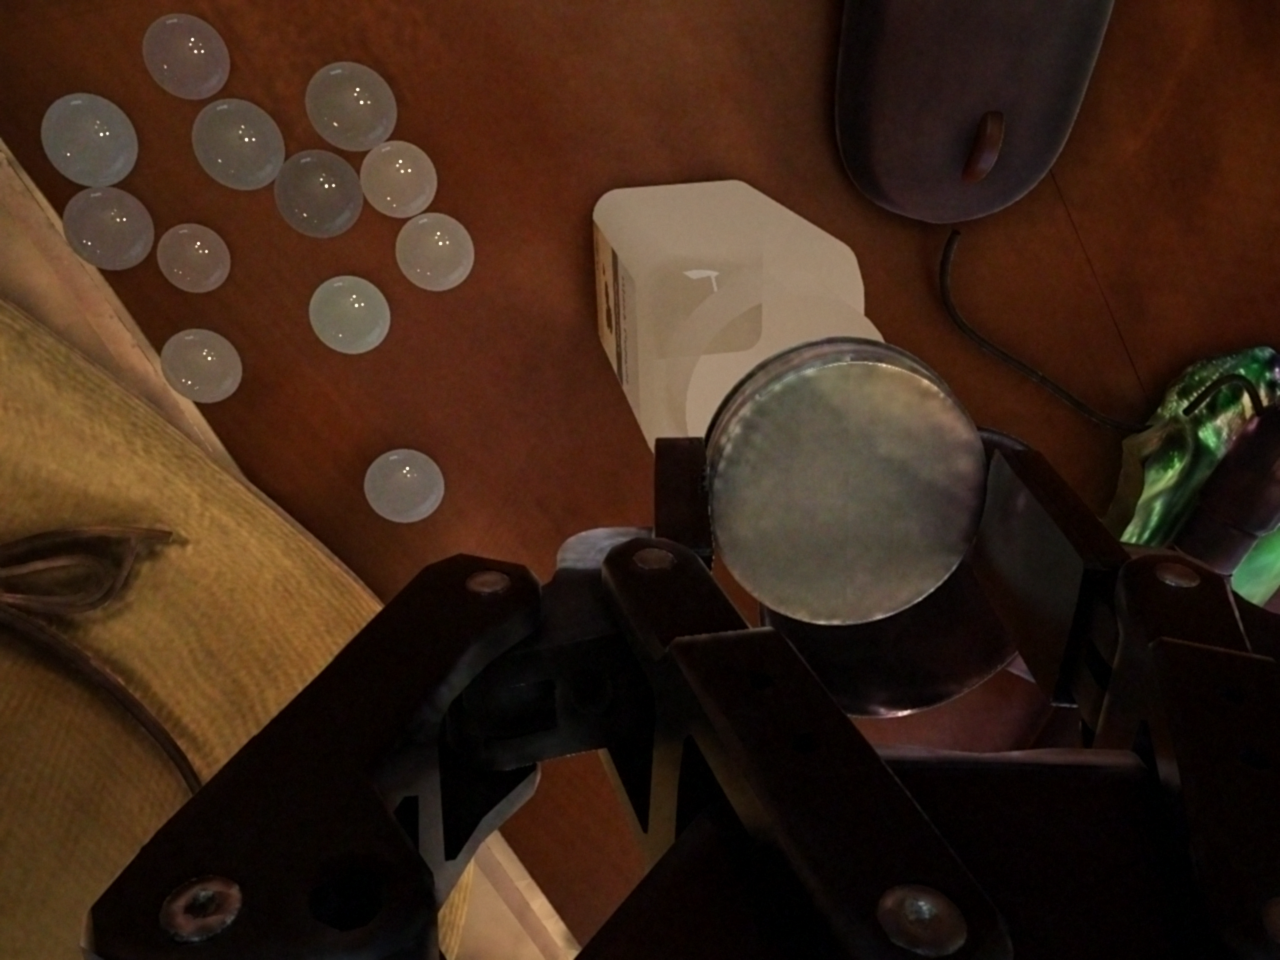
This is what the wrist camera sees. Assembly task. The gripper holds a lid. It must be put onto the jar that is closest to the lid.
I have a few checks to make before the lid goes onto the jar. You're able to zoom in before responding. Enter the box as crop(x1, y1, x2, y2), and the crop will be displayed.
crop(600, 170, 1030, 600)
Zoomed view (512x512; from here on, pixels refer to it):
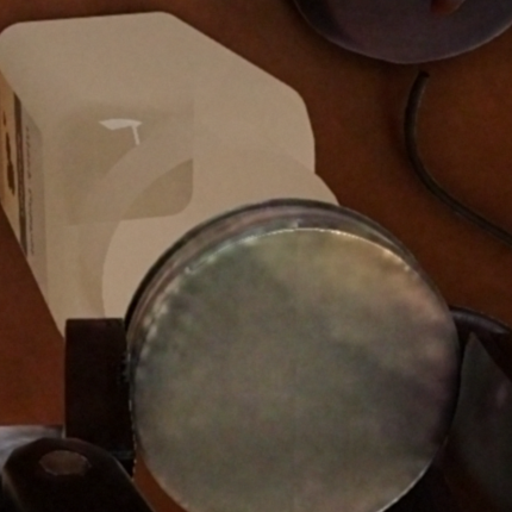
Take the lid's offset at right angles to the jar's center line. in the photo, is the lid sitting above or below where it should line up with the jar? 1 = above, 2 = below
2
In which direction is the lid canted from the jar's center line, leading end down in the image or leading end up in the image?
Down
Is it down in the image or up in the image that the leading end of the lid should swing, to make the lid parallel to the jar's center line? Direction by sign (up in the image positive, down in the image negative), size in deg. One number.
7
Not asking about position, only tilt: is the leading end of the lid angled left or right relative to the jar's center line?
Right
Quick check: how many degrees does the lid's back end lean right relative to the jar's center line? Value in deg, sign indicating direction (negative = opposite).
-9
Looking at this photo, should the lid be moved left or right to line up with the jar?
It should be moved left.
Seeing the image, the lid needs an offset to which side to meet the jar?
The left
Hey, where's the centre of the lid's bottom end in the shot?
[278, 361]
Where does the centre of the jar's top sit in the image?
[227, 276]
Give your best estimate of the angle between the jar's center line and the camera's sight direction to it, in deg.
28°
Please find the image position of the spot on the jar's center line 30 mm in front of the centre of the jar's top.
[299, 361]
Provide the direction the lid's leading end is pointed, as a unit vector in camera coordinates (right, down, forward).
[-0.01, -0.32, 0.95]
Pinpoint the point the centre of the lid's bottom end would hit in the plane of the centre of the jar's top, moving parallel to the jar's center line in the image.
[233, 305]
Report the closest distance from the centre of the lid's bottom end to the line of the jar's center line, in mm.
4.8 mm
